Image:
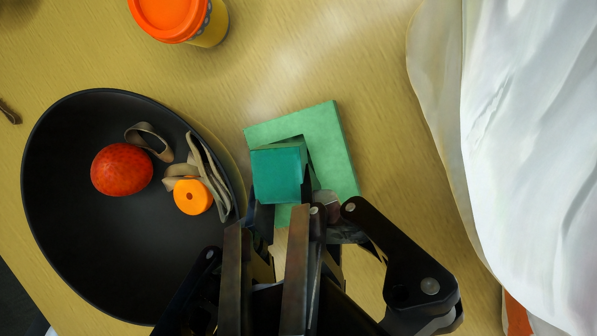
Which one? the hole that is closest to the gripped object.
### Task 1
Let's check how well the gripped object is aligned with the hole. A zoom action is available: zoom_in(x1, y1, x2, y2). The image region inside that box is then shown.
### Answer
zoom_in(230, 100, 350, 220)
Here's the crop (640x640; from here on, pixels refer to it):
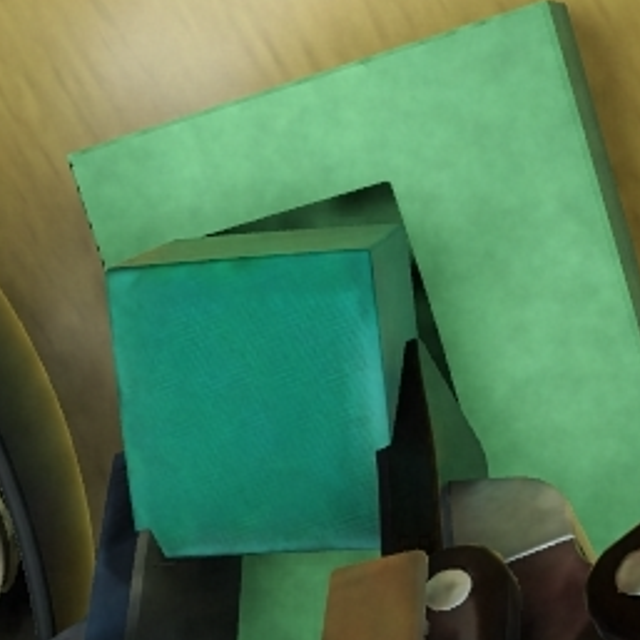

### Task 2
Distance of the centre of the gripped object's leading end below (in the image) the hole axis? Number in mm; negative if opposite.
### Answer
0.5
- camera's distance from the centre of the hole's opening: 19.3 cm
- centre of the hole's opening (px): (312, 350)
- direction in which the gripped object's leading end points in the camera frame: [0.21, -0.22, 0.95]
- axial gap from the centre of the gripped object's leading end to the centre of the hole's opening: 6.4 mm
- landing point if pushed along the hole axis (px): (313, 354)

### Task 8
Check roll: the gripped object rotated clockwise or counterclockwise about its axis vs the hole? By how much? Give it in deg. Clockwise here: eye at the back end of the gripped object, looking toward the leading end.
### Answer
12 degrees clockwise

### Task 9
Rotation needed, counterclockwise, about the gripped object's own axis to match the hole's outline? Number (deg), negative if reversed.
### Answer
12
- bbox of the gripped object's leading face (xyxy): [170, 221, 432, 498]
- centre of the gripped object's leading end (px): (301, 364)

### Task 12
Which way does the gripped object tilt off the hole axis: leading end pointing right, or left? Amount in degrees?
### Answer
0 degrees

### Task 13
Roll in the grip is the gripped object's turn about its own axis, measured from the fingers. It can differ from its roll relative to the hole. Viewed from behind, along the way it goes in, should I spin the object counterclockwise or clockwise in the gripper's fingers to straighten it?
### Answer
counterclockwise

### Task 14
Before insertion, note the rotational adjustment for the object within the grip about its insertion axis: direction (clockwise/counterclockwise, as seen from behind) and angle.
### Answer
Counterclockwise, 18°
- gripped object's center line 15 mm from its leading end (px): (269, 392)
